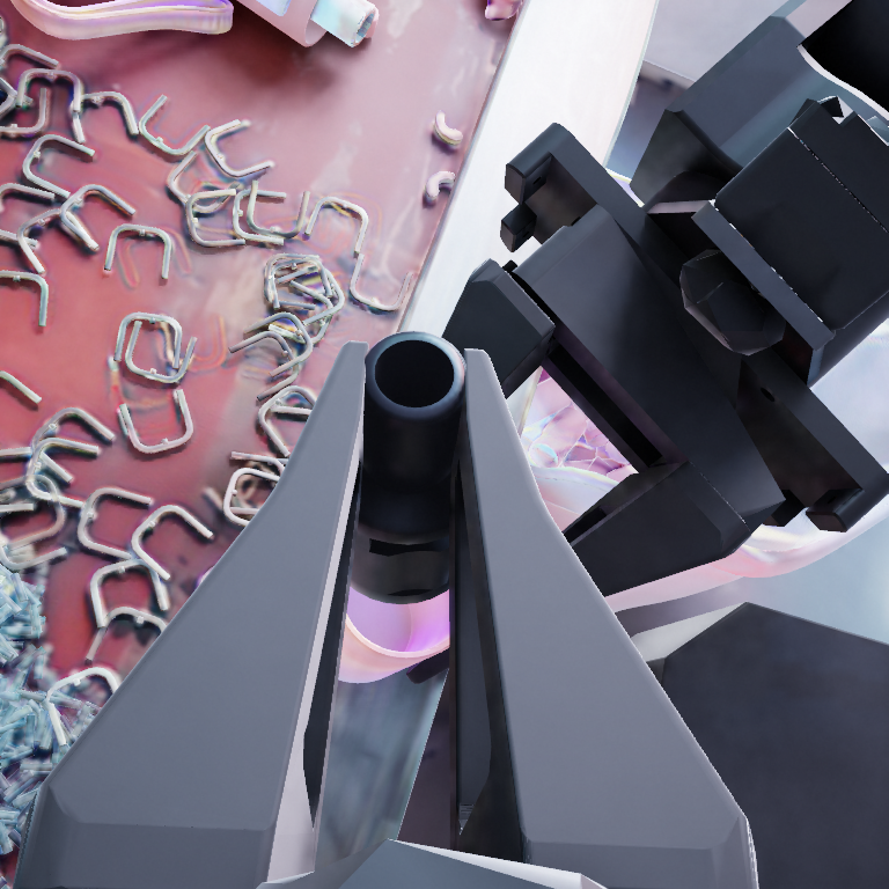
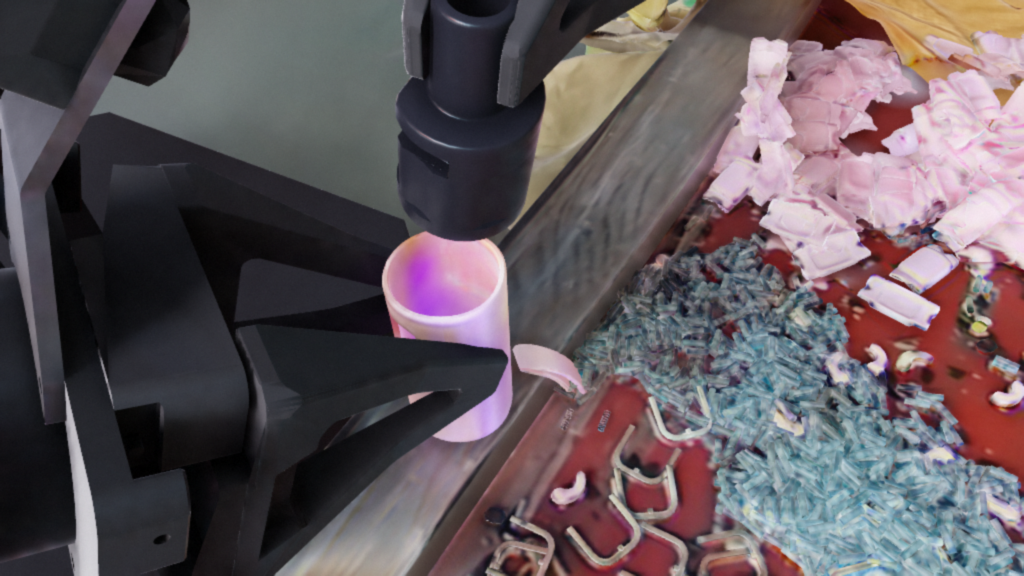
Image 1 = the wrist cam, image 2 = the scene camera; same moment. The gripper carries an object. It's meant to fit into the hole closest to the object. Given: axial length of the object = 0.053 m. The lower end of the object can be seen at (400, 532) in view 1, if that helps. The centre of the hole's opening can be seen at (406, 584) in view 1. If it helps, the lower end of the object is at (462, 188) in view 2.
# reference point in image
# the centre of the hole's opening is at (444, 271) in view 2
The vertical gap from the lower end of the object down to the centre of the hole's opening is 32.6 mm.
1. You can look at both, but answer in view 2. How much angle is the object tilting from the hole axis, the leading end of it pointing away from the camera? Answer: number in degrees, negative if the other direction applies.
+13
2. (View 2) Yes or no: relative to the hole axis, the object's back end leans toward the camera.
yes
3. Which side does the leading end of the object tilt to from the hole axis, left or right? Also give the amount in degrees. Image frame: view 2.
left, 6°
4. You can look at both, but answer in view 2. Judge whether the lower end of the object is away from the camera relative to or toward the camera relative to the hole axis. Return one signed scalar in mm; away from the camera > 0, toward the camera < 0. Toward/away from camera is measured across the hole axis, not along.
-6.1
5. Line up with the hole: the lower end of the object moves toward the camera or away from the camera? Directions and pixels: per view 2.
away
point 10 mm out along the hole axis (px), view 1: (417, 575)
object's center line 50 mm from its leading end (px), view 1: (413, 384)
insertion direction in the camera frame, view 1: [-0.25, 0.30, 0.92]
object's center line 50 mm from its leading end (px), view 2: (476, 6)
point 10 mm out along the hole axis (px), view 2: (440, 244)
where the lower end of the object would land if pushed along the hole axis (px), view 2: (472, 287)
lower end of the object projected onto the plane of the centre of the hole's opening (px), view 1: (367, 566)
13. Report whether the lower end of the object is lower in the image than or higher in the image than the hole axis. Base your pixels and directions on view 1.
higher
